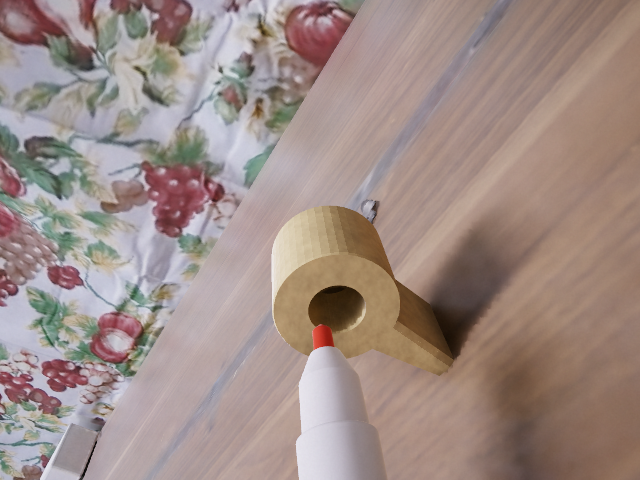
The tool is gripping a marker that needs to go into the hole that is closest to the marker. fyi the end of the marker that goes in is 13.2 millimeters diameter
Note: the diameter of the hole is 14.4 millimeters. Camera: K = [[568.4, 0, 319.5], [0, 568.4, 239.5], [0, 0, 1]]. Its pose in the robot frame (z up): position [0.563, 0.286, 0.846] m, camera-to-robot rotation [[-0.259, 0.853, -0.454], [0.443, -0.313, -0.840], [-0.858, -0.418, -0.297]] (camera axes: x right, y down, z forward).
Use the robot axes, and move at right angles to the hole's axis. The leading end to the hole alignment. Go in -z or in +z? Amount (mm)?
-z, 5.8 mm
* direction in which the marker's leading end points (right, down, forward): [-0.12, -0.73, 0.67]
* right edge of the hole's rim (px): [365, 305]
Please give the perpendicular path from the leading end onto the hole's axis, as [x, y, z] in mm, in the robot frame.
[0.1, -0.2, -5.8]
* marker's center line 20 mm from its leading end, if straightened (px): [328, 383]
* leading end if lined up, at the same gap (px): [341, 333]
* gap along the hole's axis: 9.6 mm
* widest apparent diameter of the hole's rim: 58 px
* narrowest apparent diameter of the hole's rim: 48 px
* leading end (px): [320, 323]
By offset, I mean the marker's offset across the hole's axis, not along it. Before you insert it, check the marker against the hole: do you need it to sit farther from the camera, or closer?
Farther
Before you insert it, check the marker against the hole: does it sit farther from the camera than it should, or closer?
Closer
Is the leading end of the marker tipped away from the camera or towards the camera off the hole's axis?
towards
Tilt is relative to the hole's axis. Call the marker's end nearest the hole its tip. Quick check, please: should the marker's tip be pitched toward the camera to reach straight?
No
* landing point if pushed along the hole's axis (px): [317, 300]
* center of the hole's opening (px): [337, 310]
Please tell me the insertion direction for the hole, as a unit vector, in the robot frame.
[-0.78, -0.63, 0.00]
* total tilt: 20°
